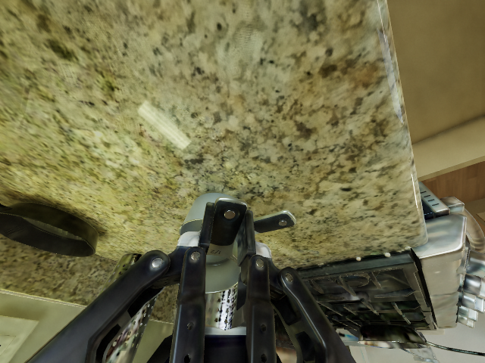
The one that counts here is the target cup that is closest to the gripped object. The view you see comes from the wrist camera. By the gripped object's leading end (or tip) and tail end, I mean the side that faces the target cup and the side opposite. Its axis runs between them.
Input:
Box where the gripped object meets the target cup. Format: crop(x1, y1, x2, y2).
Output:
crop(140, 180, 270, 310)
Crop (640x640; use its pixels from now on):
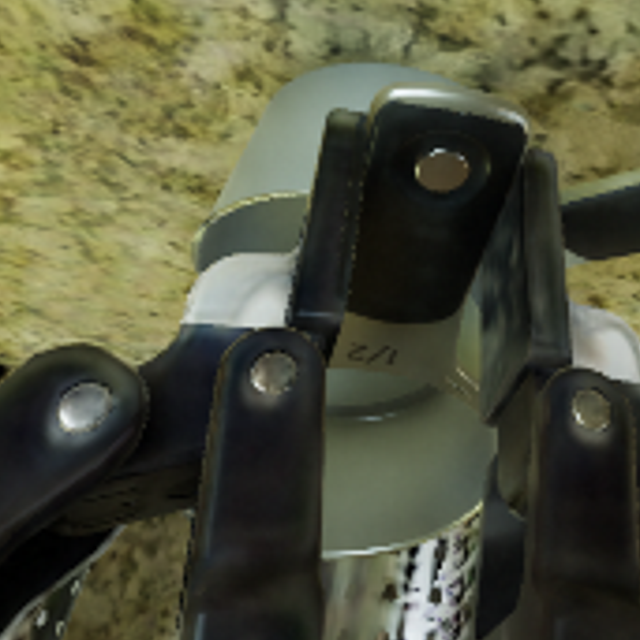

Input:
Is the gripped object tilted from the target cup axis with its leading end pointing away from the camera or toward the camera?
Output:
away

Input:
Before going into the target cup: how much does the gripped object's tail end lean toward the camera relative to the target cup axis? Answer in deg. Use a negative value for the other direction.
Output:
14.5

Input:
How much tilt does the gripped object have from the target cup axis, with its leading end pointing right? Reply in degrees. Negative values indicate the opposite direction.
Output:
-5.8
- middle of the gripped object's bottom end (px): [350, 334]
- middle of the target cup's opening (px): [360, 287]
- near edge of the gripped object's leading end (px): [367, 241]
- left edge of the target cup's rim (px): [196, 257]
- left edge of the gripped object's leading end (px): [212, 322]
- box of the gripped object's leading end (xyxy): [212, 240, 482, 414]
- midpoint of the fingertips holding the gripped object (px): [431, 163]
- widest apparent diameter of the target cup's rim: 327 px
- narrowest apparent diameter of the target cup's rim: 152 px
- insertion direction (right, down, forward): [0.08, -0.69, 0.72]
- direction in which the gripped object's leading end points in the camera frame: [-0.08, -0.51, 0.86]
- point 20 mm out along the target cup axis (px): [342, 365]
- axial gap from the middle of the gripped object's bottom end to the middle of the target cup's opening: 12.1 mm
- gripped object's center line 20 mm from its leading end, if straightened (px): [330, 419]
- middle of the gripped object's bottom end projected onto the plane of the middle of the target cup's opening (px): [360, 289]
